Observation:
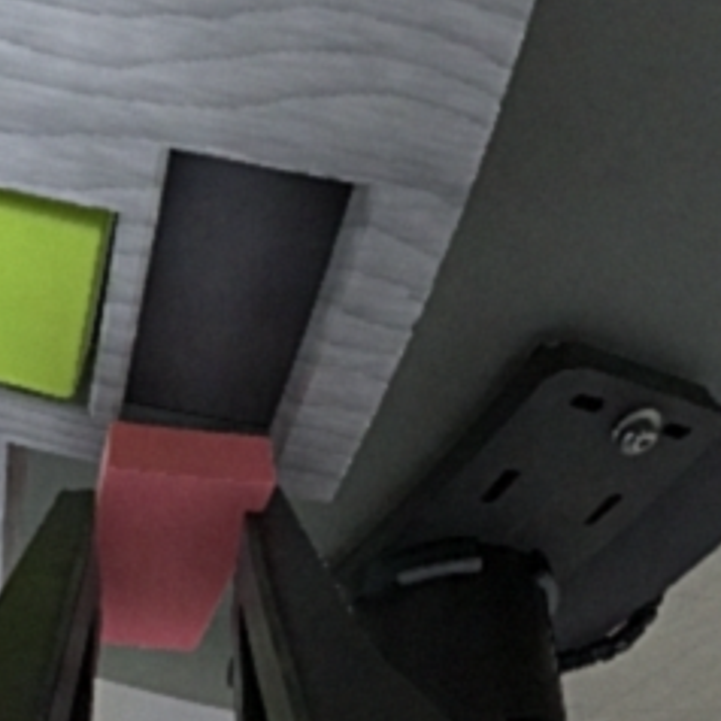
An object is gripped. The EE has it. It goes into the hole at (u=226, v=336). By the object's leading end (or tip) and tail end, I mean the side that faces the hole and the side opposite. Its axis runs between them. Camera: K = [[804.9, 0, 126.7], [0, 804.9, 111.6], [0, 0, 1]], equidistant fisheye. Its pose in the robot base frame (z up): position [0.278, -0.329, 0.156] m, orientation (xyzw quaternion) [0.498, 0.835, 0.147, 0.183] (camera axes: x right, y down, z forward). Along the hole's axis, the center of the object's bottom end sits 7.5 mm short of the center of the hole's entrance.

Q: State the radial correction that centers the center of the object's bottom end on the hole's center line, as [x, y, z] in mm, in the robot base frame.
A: [-29.5, -7.7, 0.0]
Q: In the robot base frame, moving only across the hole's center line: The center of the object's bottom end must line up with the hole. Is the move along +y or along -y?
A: -y
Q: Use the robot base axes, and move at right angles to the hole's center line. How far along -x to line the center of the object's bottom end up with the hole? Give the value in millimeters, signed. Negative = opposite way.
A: 29.5
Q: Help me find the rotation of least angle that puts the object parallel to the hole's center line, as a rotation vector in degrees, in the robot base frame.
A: [6, 4, 0]
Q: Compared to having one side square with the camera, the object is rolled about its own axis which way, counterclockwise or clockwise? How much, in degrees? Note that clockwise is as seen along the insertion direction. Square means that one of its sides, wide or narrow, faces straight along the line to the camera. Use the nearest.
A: clockwise, 10 deg
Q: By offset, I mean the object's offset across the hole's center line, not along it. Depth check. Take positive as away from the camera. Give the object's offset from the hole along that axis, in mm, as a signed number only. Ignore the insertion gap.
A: +30.0
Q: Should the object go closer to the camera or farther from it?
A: Closer
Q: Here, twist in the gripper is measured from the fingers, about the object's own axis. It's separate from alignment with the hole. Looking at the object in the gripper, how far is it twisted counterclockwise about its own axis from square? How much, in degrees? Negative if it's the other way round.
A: -10
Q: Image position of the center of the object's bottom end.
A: (159, 530)
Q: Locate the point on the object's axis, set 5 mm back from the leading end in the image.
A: (158, 560)
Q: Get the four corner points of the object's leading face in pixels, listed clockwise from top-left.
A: (110, 417), (271, 434), (194, 610), (71, 598)
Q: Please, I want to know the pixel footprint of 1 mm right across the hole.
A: 8.6
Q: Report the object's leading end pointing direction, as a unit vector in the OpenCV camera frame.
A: [0.03, -0.43, 0.90]
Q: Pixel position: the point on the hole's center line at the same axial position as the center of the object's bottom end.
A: (222, 381)
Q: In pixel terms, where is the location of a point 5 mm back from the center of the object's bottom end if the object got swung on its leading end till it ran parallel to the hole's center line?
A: (153, 560)
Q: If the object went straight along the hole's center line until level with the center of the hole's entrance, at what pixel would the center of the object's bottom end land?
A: (166, 488)
